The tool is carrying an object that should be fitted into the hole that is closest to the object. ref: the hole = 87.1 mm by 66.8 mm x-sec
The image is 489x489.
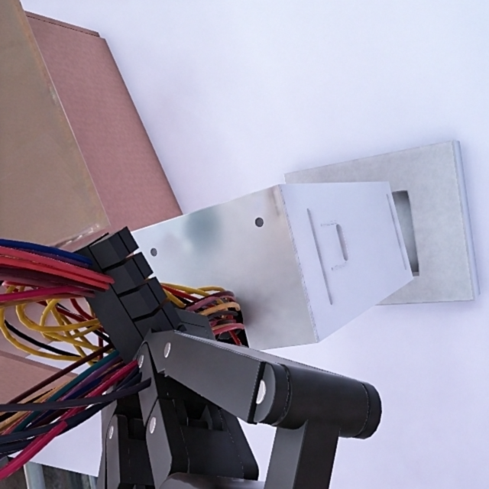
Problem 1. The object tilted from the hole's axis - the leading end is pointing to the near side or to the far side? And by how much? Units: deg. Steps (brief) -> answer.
Leading end at [340, 244]
50 mm back along its center line: [309, 253]
If it were straight, that would be at [310, 254]
The difference has a component of 0.2 px to the far side
At about 1.54 px/mm, that's 0.2 / 1.54 = 0.1 mm
Its back end leans asin(0.1 / 50) = 0° that way
So: 0°

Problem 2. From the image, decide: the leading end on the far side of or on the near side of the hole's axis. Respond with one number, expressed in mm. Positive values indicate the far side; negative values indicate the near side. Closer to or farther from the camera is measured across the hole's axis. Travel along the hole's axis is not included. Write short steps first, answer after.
Leading end at [340, 244], hole at [359, 239]
Gap along the axis ≈ 75.3 mm
Pushed straight in, it lands at [374, 232]
Its miss has a component of 16.1 px to the near side
Scale that way ≈ 1.21 px/mm
Offset = 16.1 / 1.21 = 13.3 mm
So: -13.3

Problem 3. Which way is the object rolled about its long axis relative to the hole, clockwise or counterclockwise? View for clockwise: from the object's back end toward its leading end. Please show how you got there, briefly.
Across its leading end, its midline runs from [329, 198] to [352, 290]
Matched to the hole, that would run from [333, 197] to [347, 290]
So it's rolled about 6° counterclockwise
So: Counterclockwise

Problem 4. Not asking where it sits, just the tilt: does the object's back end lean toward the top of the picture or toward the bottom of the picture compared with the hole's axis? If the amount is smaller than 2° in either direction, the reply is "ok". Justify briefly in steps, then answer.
Leading end at [340, 244]
50 mm back along its center line: [309, 253]
If it were straight, that would be at [310, 254]
The difference has a component of 1.1 px toward the top of the picture
At about 1.69 px/mm, that's 1.1 / 1.69 = 0.7 mm
Its back end leans asin(0.7 / 50) = 1° that way, so its leading end points toward the bottom of the picture
So: ok
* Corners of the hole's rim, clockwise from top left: [304, 206], [408, 189], [420, 275], [316, 283]
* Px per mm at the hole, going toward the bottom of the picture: 1.2
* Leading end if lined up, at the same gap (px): [323, 251]
